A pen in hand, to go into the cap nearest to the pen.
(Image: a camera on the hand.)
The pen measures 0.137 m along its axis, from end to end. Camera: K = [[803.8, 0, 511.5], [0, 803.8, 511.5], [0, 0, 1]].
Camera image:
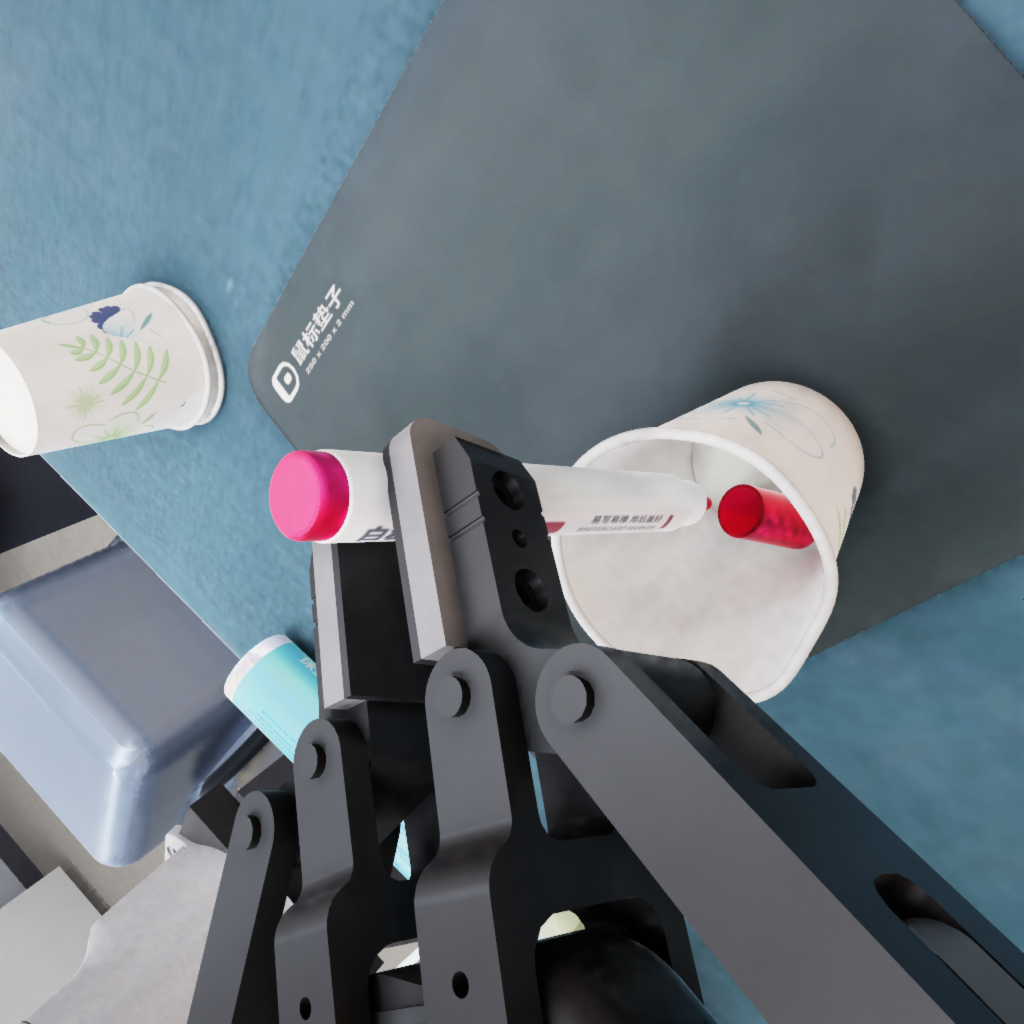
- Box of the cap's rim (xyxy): [720, 487, 760, 534]
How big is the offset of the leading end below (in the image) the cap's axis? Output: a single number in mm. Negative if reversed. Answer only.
0
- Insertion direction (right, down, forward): [0.77, 0.13, 0.63]
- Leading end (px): [707, 503]
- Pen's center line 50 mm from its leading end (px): [612, 501]
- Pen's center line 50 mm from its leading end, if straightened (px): [576, 474]
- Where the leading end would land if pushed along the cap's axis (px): [739, 510]
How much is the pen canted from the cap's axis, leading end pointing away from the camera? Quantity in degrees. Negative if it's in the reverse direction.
14
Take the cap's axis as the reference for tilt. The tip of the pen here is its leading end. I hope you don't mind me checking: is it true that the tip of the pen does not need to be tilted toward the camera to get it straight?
No
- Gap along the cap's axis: 15 mm
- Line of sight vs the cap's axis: 36 degrees
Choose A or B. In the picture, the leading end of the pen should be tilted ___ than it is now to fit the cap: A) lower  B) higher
A
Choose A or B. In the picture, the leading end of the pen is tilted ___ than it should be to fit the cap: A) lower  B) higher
B
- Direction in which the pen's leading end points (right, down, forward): [0.62, 0.00, 0.78]
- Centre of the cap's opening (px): [739, 510]
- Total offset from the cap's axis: 0 mm
